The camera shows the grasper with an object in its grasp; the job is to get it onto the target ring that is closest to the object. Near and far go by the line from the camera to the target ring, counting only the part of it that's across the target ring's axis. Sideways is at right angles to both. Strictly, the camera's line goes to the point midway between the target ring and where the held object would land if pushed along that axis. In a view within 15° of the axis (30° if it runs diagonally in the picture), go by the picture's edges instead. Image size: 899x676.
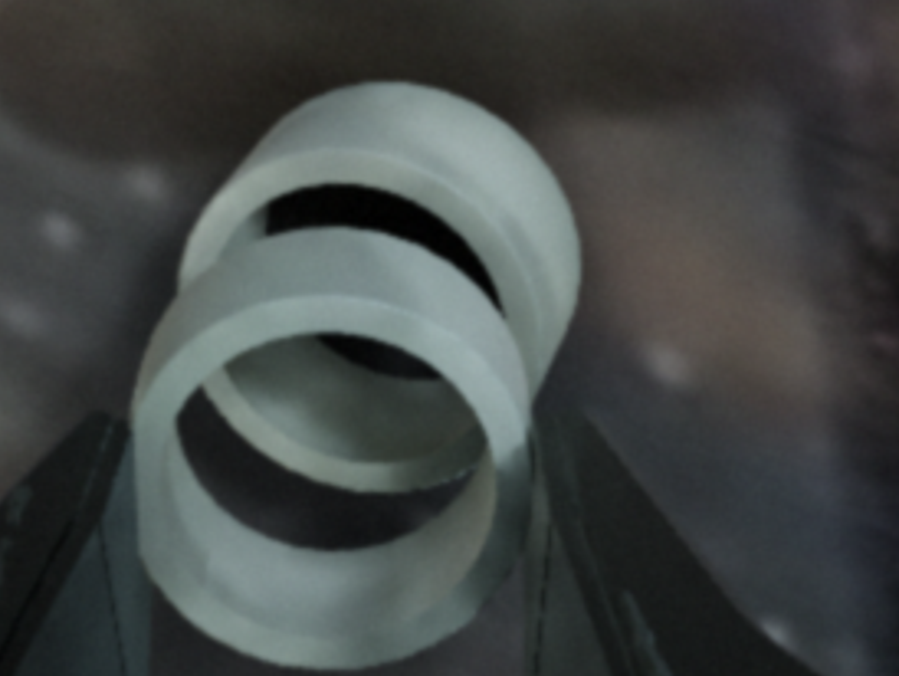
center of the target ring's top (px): [356, 326]
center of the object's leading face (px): [333, 408]
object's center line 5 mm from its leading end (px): [330, 448]
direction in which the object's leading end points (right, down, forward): [-0.02, -0.32, 0.95]
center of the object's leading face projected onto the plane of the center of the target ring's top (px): [359, 366]
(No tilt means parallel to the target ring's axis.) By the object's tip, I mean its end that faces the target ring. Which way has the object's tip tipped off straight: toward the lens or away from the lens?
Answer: Away from the lens, by 10.3°.
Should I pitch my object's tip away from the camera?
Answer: No.
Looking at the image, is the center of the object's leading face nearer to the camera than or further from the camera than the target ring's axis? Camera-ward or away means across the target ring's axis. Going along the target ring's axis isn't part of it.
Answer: further
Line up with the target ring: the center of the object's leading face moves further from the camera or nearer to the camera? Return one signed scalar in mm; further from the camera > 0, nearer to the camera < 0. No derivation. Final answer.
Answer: -2
